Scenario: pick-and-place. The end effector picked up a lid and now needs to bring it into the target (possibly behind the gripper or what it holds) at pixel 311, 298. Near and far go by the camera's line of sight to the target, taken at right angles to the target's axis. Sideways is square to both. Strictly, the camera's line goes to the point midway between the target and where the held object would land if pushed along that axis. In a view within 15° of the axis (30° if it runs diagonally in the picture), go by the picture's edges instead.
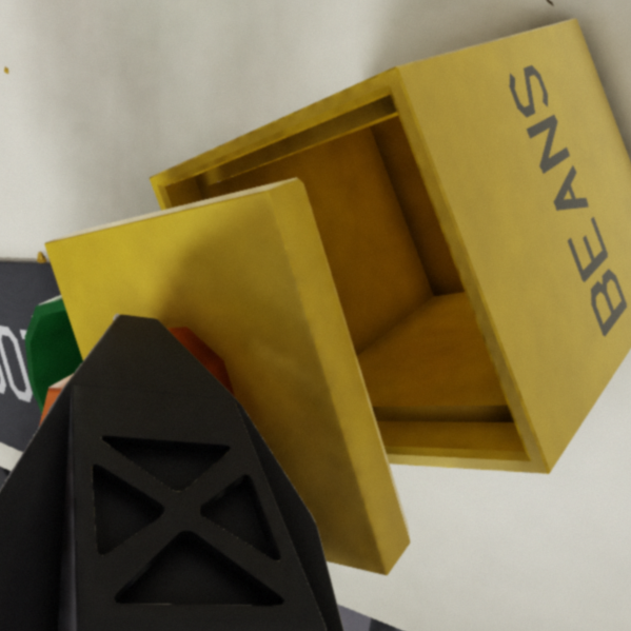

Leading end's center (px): (226, 358)

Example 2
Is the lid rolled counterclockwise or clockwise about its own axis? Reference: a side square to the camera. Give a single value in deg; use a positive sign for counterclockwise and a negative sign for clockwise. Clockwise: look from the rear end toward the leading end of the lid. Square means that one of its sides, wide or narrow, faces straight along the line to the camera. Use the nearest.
-22.5
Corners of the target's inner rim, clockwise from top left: (158, 185), (387, 88), (527, 458), (257, 445)

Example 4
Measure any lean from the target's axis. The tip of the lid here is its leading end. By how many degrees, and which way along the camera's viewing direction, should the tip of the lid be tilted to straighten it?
3.3° toward the camera

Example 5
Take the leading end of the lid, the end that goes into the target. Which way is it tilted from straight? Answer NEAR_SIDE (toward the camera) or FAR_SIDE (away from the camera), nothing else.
FAR_SIDE

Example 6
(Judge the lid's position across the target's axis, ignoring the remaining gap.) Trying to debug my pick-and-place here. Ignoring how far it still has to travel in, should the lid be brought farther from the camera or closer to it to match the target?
Closer
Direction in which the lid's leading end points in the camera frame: [0.65, -0.25, 0.72]

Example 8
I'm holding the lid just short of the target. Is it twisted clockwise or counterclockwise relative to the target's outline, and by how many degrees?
Clockwise, 4.7 degrees.
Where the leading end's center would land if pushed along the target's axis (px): (282, 323)
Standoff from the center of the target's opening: 12.9 mm

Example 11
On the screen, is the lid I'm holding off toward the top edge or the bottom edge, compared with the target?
bottom

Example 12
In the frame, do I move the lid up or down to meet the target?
up
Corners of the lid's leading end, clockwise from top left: (84, 229), (307, 175), (416, 532), (169, 487)
